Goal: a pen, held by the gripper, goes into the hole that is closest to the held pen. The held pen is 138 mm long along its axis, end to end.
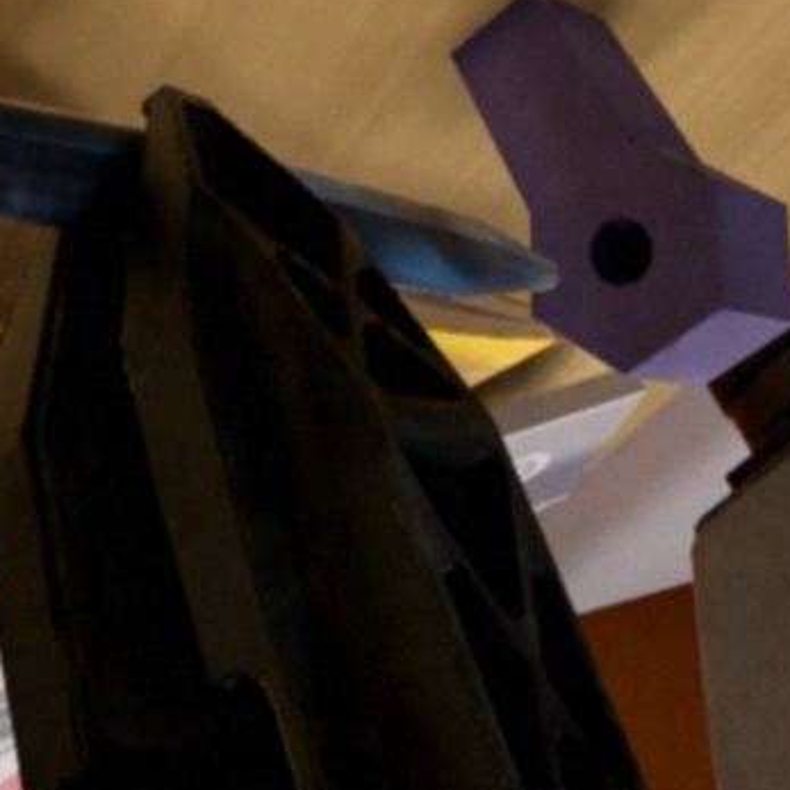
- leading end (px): (545, 274)
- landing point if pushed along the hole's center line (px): (613, 287)
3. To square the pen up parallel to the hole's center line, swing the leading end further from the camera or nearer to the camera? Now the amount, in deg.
1° further
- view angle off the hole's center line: 29°
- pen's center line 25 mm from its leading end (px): (425, 250)
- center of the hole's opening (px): (620, 251)
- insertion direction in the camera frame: [0.63, 0.22, 0.74]
